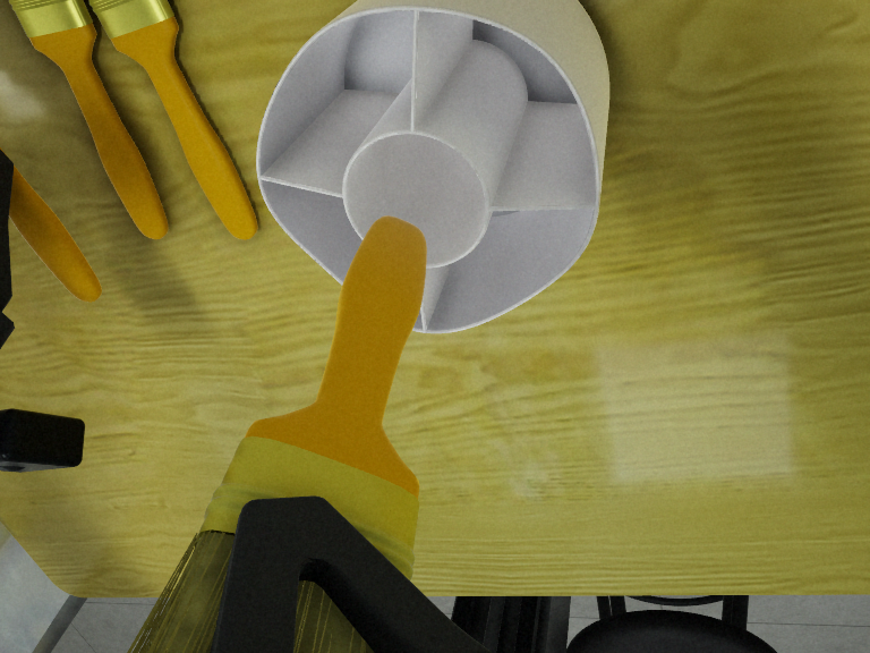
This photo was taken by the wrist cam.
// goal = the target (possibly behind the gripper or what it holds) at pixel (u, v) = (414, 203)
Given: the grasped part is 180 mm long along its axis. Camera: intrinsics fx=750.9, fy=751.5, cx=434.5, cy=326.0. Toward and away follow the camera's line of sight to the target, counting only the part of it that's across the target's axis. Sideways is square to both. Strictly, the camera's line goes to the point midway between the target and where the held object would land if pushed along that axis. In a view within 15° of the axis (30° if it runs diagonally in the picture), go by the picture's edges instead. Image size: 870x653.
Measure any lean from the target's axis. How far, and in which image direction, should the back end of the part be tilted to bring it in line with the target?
5° to the left

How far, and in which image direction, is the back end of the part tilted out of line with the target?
5° to the right

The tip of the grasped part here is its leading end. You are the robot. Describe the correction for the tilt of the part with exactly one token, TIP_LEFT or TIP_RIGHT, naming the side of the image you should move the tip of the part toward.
TIP_RIGHT

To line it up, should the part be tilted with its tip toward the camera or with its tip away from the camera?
Tilt it 7° with its tip toward the camera.

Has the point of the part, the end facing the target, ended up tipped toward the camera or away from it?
Away from it

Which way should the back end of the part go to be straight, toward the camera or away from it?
Away from the camera, by 7°.
